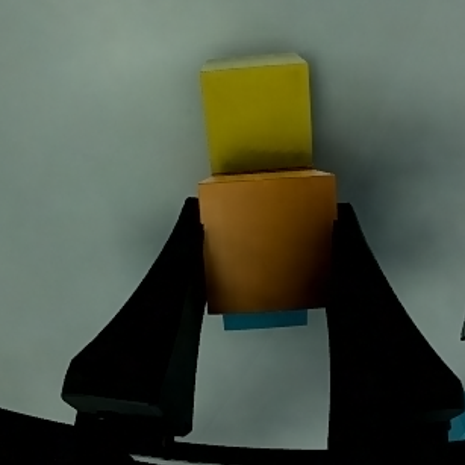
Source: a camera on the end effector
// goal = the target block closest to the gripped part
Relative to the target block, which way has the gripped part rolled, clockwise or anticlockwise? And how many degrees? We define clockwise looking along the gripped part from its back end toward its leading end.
Clockwise, 1°

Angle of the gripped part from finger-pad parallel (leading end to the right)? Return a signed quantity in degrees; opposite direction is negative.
-2

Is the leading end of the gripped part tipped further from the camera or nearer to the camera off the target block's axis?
Further

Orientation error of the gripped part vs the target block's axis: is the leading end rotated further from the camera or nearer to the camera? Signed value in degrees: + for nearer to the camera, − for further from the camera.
-19

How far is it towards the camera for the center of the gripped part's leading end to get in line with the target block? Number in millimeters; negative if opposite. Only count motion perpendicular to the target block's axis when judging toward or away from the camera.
-2.6

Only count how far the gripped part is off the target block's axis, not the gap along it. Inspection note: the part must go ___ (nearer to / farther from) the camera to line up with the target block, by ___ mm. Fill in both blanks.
Farther from, 2.6 mm

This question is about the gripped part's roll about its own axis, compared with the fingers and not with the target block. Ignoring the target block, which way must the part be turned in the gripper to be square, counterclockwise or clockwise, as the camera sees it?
It must be turned clockwise in the gripper.

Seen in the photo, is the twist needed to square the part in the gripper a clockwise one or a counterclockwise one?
It's a clockwise twist.

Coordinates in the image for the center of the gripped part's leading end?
[265, 225]

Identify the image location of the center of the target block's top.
[265, 216]

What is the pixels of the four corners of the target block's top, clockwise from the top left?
[210, 174], [313, 166], [314, 254], [221, 261]

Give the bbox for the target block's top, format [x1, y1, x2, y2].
[210, 166, 314, 261]

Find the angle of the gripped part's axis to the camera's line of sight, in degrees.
9°

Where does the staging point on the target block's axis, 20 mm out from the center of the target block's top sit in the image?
[268, 241]

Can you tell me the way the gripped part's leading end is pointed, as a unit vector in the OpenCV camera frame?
[0.08, -0.08, 0.99]

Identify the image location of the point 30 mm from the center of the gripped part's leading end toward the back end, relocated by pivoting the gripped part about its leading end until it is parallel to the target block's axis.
[270, 269]

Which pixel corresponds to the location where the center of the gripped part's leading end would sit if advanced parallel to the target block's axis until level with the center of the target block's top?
[264, 210]
